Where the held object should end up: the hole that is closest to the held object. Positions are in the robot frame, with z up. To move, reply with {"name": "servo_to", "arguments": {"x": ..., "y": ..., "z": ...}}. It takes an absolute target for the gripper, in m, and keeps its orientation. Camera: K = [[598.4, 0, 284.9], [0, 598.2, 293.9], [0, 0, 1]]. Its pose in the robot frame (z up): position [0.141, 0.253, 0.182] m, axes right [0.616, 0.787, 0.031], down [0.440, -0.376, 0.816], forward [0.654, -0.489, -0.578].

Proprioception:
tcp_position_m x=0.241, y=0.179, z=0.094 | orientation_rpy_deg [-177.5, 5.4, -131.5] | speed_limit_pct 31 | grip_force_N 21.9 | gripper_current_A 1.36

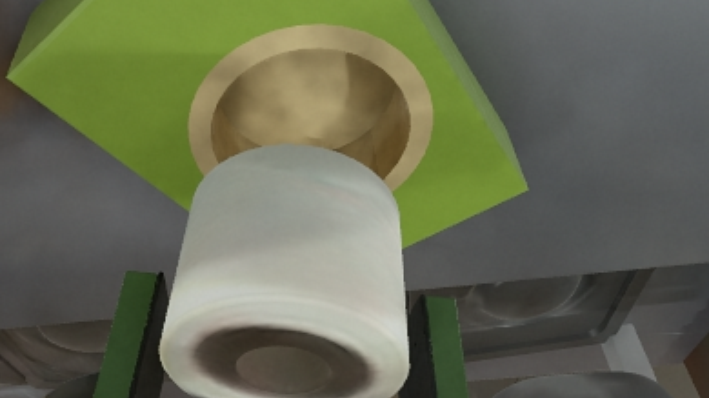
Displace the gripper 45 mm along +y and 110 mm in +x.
{"name": "servo_to", "arguments": {"x": 0.351, "y": 0.224, "z": 0.094}}
